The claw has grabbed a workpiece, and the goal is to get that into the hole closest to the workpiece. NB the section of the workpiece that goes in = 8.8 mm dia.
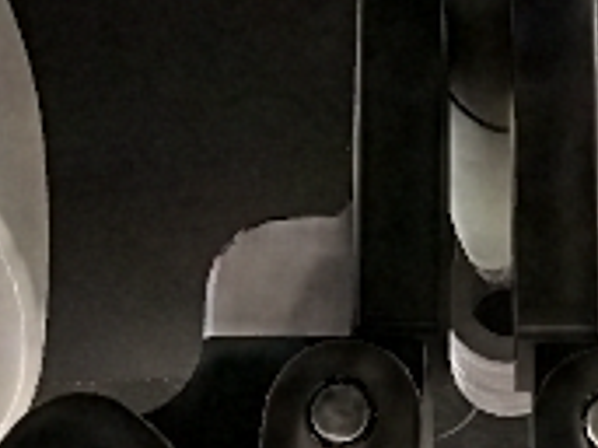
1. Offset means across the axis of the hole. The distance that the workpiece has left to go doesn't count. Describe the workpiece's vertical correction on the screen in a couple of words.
Move it down
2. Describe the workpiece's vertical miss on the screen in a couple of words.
Too far up
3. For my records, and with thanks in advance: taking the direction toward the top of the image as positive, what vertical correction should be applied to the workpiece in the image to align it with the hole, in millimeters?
-2.3 mm
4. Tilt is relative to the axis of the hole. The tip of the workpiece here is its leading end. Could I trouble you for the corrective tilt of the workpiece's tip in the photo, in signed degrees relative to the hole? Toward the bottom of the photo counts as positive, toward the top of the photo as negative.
-4.3°
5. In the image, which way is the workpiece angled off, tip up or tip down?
Tip down
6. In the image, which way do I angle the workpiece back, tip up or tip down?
Tip up
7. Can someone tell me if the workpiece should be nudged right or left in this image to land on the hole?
It should be nudged right.
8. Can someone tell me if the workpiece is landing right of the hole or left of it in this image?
It's landing left of it.
